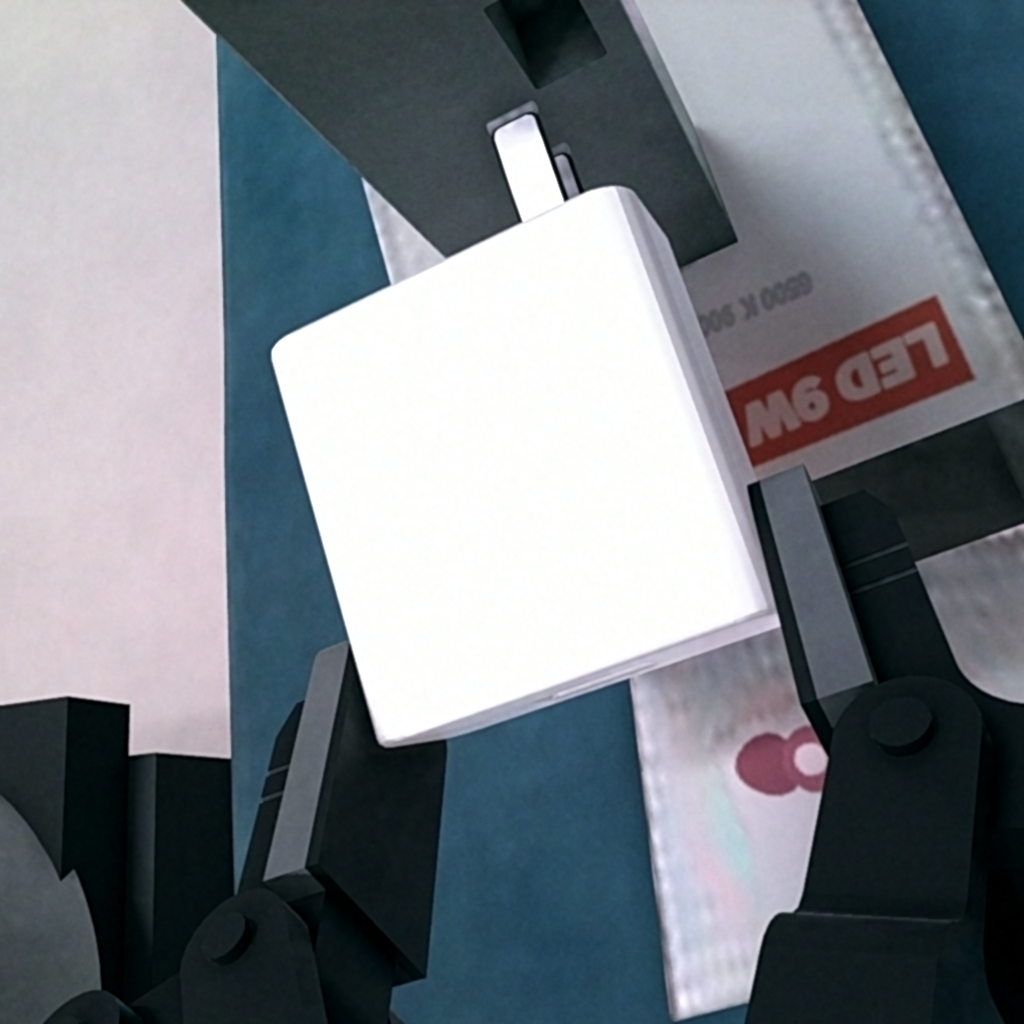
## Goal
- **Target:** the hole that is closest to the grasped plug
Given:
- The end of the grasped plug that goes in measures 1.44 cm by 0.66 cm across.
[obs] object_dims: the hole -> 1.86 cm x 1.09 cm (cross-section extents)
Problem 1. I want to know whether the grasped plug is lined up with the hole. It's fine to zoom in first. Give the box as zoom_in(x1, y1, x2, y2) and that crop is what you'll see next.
zoom_in(220, 0, 810, 590)
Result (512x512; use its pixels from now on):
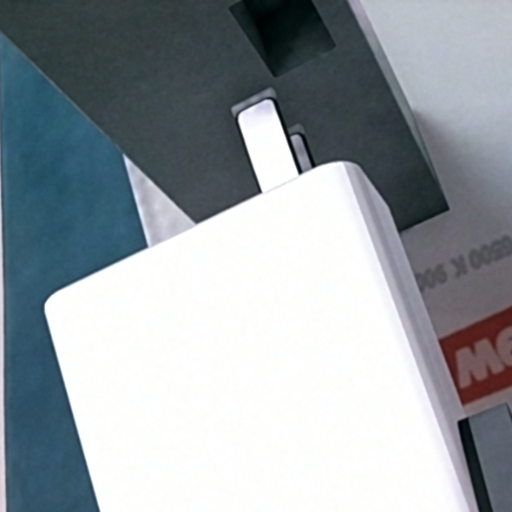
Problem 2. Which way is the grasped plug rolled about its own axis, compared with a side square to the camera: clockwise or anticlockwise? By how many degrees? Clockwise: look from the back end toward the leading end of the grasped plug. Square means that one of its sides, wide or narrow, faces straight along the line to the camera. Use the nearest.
11° anticlockwise
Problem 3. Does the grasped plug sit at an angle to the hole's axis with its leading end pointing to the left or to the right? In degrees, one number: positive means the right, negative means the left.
-1
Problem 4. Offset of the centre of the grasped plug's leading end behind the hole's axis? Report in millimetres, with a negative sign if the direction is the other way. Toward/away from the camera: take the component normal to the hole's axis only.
2
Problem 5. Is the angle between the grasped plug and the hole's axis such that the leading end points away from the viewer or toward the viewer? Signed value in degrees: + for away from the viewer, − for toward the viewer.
-7
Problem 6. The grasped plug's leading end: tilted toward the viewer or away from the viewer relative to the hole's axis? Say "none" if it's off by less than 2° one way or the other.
toward
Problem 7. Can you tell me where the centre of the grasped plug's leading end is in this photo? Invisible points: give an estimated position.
(267, 116)
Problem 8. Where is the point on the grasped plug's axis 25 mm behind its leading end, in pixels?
(319, 266)
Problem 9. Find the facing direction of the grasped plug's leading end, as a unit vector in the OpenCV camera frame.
[-0.30, -0.93, 0.23]
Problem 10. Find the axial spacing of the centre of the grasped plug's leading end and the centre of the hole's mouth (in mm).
12
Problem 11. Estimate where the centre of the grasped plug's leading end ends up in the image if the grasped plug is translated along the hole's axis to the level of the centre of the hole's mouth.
(245, 51)
